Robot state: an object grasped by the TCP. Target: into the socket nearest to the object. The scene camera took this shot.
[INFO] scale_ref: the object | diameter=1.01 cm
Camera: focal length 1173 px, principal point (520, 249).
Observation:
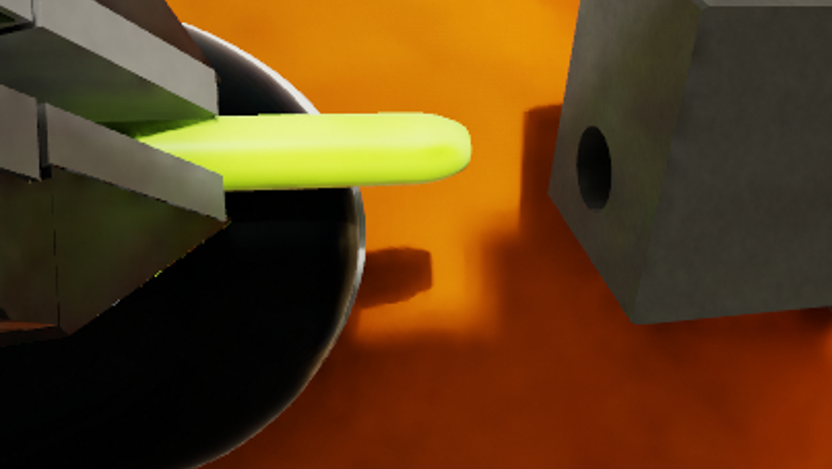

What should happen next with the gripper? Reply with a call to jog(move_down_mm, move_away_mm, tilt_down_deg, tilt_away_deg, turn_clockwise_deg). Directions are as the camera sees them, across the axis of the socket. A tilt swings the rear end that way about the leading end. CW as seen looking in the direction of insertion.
jog(3.9, -5.2, 1, 1, 0)
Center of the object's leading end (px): (465, 147)
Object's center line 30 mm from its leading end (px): (250, 152)
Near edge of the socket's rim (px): (611, 169)
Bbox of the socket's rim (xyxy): [576, 126, 611, 212]
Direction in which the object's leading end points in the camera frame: [0.93, -0.05, 0.35]
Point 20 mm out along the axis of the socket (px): (459, 175)
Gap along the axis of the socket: 17.4 mm
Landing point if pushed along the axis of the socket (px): (578, 143)
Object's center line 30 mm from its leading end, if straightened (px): (250, 156)
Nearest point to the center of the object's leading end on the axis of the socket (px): (478, 175)
